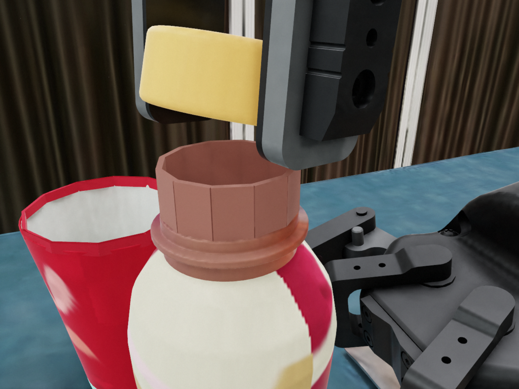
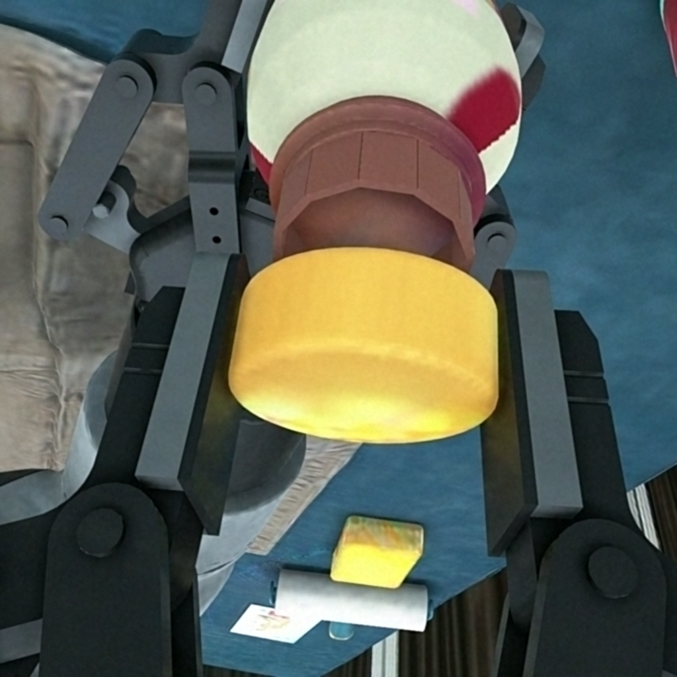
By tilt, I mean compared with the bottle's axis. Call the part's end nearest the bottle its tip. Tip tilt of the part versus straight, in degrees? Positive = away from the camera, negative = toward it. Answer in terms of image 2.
-14.1°
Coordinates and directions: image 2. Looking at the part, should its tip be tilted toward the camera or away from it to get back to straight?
away
